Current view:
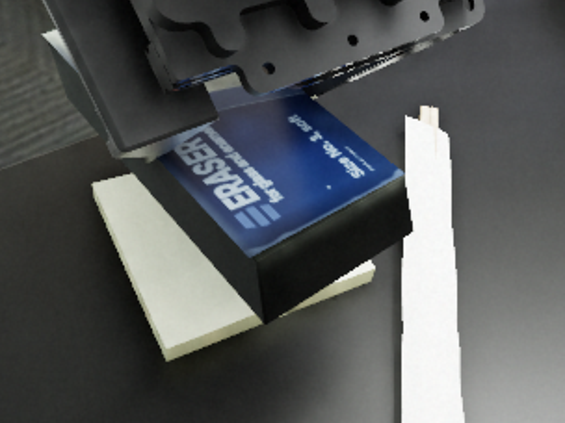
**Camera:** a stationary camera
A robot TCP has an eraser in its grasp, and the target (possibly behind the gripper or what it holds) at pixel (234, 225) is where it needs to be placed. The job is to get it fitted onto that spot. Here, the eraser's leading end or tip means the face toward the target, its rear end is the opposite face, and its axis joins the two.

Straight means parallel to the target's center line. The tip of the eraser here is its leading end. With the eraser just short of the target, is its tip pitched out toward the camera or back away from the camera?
Out toward the camera
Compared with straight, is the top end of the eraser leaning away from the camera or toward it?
Away
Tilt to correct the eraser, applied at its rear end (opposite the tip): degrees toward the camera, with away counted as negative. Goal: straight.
3.8°
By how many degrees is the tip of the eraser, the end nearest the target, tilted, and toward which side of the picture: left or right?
7.2° to the right
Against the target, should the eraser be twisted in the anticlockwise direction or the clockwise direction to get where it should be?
clockwise
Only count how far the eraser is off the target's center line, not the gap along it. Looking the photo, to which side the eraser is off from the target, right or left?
Left
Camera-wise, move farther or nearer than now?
Farther
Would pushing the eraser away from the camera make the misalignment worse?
No
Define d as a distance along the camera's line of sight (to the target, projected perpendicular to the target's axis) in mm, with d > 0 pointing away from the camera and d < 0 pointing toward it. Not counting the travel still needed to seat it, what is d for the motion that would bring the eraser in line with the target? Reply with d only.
5
